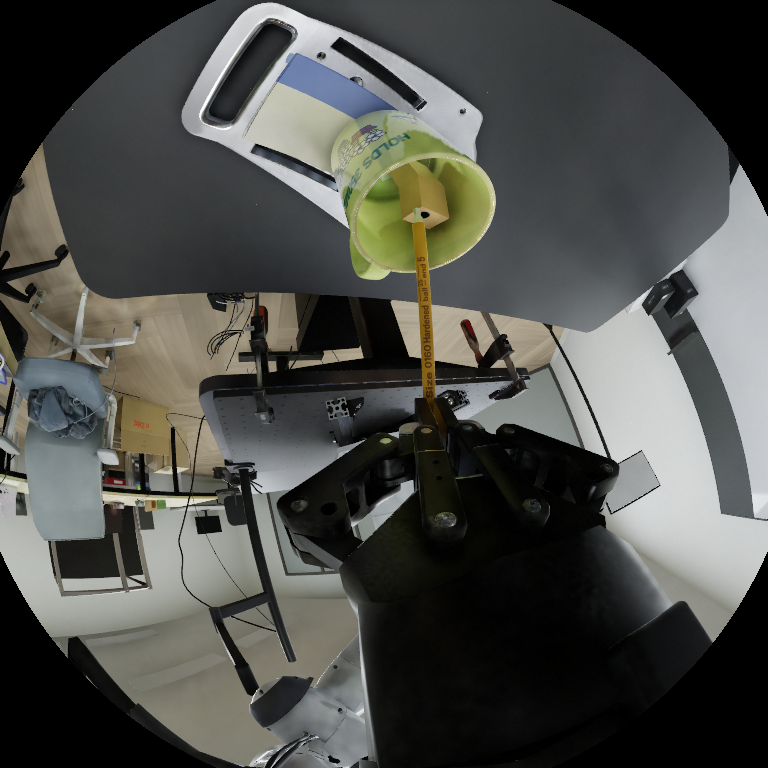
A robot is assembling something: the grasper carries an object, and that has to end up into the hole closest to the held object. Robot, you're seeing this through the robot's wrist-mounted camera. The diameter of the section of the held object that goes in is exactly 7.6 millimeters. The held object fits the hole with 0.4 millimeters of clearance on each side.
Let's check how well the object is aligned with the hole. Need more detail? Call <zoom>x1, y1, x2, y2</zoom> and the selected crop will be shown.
<zoom>360, 170, 460, 270</zoom>
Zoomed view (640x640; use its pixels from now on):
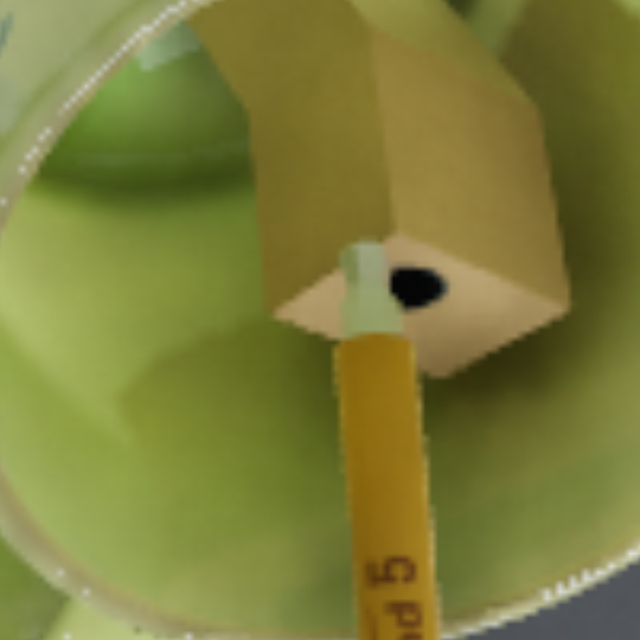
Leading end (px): (364, 247)
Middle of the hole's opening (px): (402, 289)
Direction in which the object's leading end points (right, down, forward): [-0.06, -0.99, -0.12]
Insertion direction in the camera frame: [-0.05, -1.00, -0.02]
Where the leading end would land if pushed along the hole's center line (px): (362, 232)
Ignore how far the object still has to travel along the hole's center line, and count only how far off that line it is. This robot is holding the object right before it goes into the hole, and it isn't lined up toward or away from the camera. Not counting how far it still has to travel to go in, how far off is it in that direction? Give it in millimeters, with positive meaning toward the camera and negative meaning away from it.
+11.6 mm
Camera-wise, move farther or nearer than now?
Farther
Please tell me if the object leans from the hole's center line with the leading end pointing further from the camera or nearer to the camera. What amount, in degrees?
6° nearer
